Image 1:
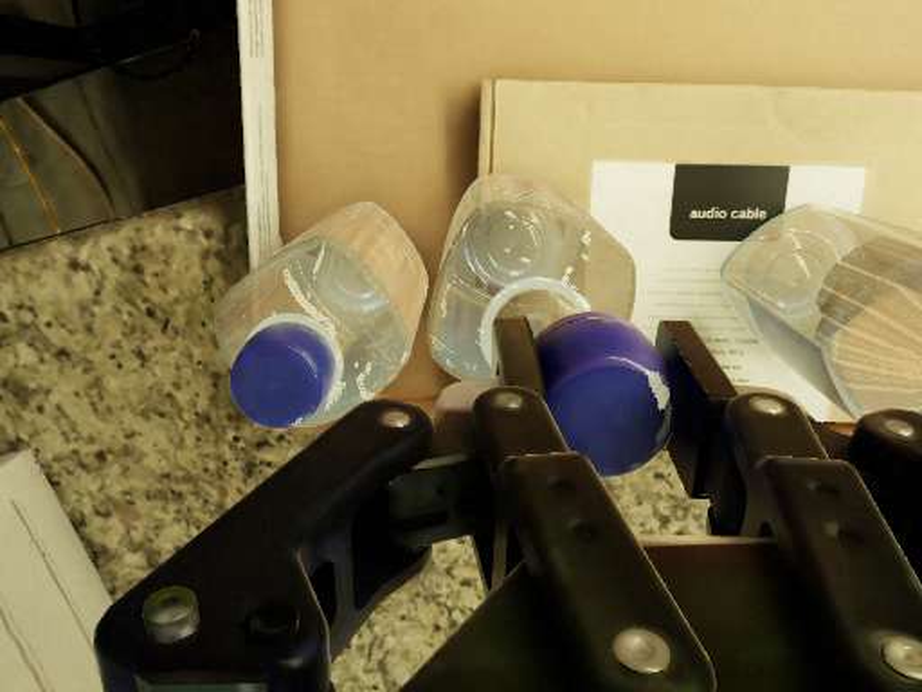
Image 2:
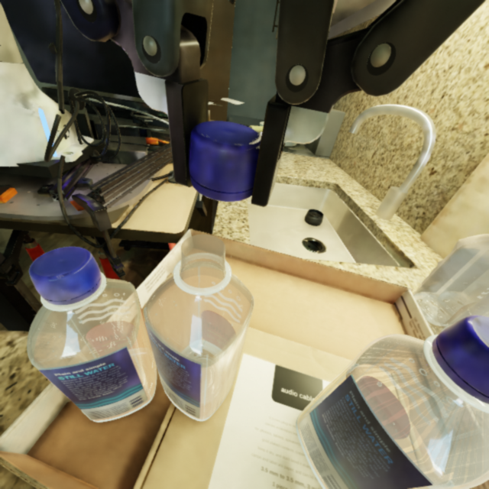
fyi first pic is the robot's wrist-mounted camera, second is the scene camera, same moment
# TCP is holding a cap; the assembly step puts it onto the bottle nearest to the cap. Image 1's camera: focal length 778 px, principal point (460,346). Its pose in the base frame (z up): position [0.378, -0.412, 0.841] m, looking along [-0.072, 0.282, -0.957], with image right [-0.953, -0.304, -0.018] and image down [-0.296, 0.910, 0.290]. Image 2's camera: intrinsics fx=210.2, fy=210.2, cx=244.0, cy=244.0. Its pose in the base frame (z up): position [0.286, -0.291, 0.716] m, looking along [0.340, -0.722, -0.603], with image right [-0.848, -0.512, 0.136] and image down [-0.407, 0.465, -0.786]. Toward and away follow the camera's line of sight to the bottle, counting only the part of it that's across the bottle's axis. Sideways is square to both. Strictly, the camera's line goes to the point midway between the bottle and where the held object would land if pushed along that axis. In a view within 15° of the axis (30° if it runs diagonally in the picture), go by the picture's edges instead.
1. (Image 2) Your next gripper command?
Swing the cap's tail end 9° away from the camera, pivoting on its leading end. Move the cap 8 mm left and 4 mm towards the camera. Then guide it straight on.
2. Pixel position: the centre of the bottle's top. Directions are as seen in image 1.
(542,354)
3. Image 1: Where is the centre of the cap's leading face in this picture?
(586,371)
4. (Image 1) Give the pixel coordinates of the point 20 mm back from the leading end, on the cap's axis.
(605,418)
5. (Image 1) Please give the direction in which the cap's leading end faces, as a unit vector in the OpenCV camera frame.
[-0.03, -0.42, 0.91]
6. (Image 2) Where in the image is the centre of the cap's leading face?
(224,183)
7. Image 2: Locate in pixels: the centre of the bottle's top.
(203,246)
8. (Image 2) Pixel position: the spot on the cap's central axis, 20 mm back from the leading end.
(228,137)
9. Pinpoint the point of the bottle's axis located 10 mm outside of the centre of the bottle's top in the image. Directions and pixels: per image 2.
(204,231)
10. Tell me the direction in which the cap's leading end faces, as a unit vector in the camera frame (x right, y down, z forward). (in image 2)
[-0.15, 0.68, 0.71]
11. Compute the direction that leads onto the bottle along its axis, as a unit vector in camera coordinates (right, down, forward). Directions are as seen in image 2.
[-0.14, 0.79, 0.60]
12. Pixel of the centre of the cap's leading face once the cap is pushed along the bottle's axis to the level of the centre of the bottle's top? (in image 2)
(219,242)
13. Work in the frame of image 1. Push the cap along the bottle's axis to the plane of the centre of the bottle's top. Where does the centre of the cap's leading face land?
(568,329)
